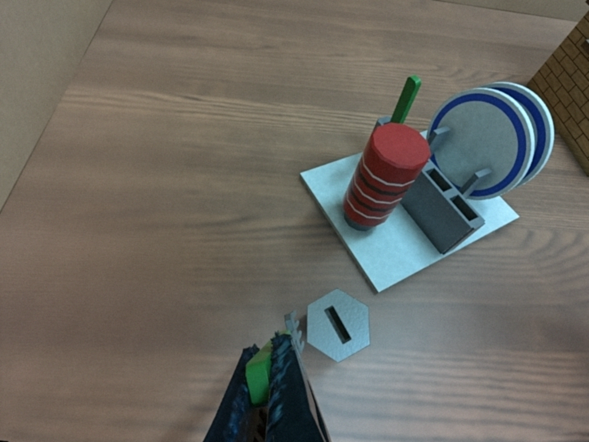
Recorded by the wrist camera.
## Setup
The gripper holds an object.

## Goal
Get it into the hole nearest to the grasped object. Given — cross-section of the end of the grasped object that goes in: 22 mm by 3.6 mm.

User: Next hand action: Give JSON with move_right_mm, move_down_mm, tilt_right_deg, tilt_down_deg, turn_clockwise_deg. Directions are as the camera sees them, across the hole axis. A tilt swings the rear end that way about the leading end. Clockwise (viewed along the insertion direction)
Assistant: {"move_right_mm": 22.3, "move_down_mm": -0.3, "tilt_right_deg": -6, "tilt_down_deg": -4, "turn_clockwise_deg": -15}
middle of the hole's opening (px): (337, 324)
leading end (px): (297, 327)
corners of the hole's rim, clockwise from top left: (323, 310), (332, 304), (352, 339), (342, 344)
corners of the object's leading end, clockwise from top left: (290, 311), (296, 309), (304, 343), (298, 344)
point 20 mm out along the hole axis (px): (335, 326)
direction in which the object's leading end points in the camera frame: [0.10, 0.18, 0.98]
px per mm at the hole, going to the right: 1.5
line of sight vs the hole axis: 6°
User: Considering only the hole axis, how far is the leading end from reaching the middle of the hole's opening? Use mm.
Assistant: Unclear from nearly end-on: probably 10 to 34 mm. A look from the side would settle it.
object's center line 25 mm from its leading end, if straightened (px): (288, 330)
